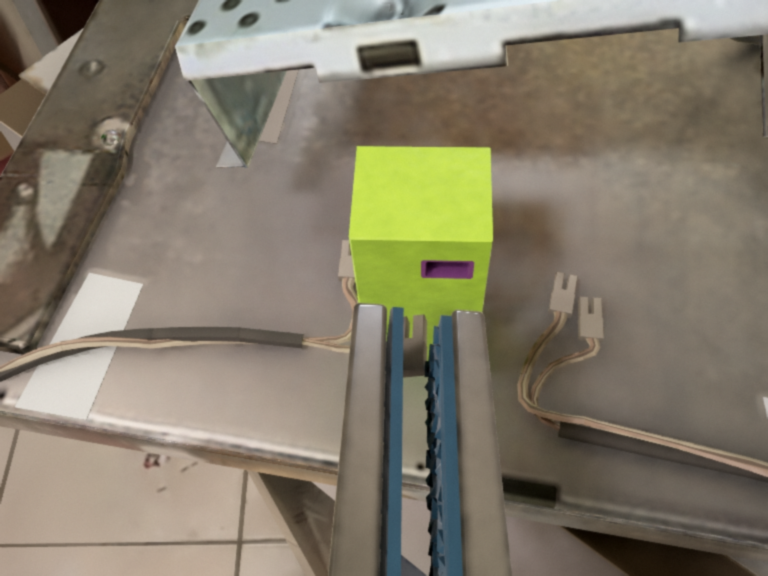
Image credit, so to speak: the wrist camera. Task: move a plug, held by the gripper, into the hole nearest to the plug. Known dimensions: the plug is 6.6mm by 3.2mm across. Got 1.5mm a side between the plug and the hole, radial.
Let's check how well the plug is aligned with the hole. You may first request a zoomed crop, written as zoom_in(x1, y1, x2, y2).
zoom_in(310, 230, 470, 390)
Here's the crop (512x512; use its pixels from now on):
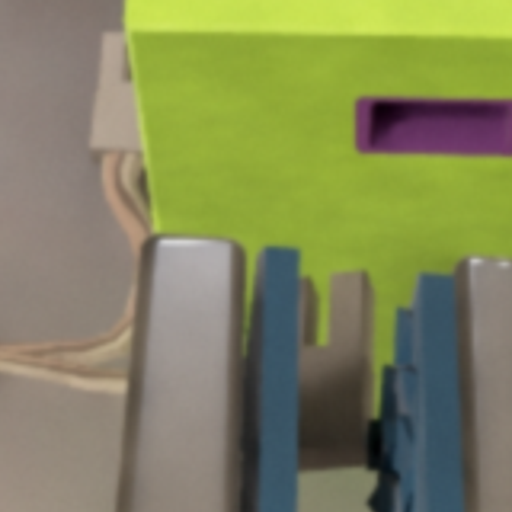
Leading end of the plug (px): (324, 285)
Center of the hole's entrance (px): (439, 127)
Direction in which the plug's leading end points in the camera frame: [0.06, -0.82, 0.58]
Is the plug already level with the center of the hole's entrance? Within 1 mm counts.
No
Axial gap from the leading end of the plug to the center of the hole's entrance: 12 mm
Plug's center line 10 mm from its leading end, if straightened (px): (319, 423)
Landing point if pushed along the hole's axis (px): (330, 125)
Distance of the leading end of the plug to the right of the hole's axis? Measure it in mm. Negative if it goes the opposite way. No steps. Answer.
-7
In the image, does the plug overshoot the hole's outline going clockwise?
No.
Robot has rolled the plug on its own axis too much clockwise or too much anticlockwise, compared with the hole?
anticlockwise
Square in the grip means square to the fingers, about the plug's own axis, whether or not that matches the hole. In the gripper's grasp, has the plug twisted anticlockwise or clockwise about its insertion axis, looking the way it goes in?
Anticlockwise
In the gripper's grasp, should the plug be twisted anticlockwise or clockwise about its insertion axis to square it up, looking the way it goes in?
Clockwise
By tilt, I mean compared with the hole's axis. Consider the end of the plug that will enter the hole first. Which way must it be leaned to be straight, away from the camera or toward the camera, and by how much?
Toward the camera, 5°
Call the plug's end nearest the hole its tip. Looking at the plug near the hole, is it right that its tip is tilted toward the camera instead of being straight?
No
